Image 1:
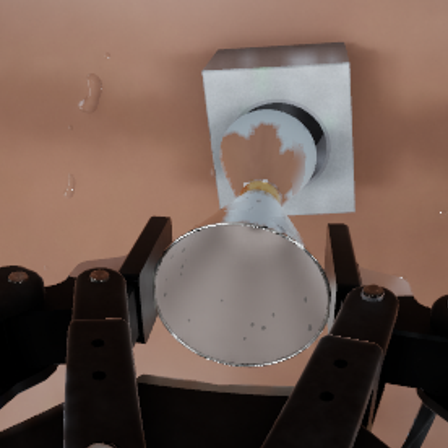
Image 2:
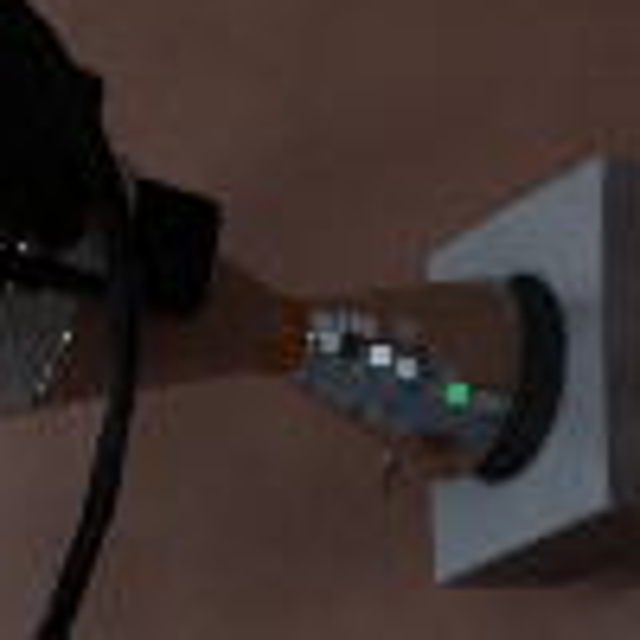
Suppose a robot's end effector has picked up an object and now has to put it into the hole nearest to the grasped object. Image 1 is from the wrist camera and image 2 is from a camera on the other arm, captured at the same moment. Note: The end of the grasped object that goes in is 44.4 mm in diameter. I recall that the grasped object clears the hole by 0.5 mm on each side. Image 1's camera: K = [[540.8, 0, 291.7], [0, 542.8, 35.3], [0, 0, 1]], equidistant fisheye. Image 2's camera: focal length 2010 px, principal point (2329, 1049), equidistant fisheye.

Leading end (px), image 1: (267, 156)
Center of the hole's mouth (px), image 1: (278, 147)
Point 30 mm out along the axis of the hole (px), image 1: (274, 176)
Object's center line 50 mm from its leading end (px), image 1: (259, 200)
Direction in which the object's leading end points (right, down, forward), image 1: [0.02, -0.12, 0.99]
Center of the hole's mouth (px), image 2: (506, 378)
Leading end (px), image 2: (463, 379)
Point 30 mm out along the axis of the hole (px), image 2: (405, 368)
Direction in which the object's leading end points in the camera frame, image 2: [0.00, -0.08, 1.00]
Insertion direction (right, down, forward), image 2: [0.01, -0.18, 0.98]
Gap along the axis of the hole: 10.0 mm
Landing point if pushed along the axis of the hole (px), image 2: (495, 382)
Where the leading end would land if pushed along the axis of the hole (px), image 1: (269, 147)
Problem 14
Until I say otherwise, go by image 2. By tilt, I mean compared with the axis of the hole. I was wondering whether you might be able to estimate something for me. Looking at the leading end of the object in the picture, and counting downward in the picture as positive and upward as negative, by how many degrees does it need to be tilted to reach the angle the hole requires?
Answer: -5.5°
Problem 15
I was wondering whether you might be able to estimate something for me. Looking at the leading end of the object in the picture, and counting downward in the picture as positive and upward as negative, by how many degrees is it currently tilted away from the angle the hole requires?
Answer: +5.5°
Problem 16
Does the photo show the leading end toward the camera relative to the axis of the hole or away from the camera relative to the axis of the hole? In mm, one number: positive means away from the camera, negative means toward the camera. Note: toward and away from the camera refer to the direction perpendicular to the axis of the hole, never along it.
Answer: 4.2
